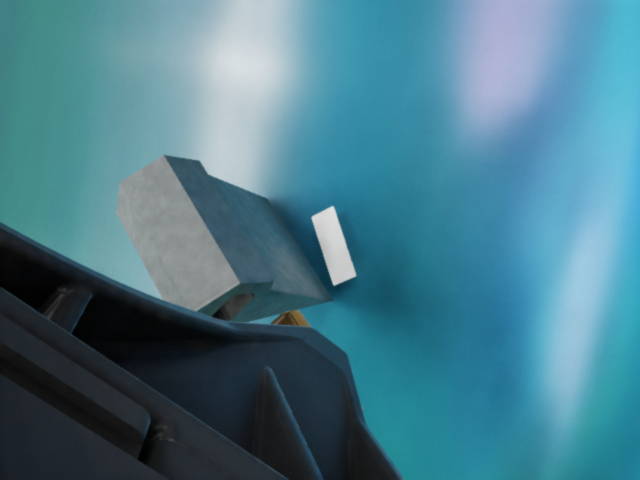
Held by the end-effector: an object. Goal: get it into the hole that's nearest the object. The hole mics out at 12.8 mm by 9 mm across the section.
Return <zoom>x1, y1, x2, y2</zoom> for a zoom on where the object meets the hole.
<zoom>150, 180, 360, 390</zoom>
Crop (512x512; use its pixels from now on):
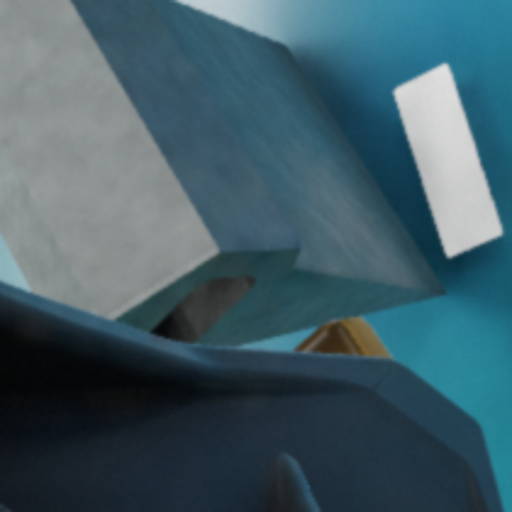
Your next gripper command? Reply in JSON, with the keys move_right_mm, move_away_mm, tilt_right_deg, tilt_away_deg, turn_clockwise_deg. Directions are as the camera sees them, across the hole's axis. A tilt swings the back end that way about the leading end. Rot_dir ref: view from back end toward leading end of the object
{"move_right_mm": -8.5, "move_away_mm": -2.2, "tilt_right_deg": -2, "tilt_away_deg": -4, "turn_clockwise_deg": -6}
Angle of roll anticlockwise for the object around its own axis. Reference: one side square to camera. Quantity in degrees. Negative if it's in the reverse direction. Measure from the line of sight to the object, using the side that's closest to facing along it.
+26
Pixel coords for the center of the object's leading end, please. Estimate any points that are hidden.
(313, 341)
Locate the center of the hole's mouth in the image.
(194, 317)
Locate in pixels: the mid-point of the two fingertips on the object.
(380, 435)
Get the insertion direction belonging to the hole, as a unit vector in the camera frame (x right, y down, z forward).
[-0.52, -0.77, 0.37]
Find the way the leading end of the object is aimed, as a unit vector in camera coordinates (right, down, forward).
[-0.55, -0.78, 0.30]
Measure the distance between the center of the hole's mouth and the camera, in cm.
17.2 cm
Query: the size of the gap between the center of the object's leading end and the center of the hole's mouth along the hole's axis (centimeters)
0.75
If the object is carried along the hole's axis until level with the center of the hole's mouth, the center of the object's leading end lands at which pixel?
(274, 278)
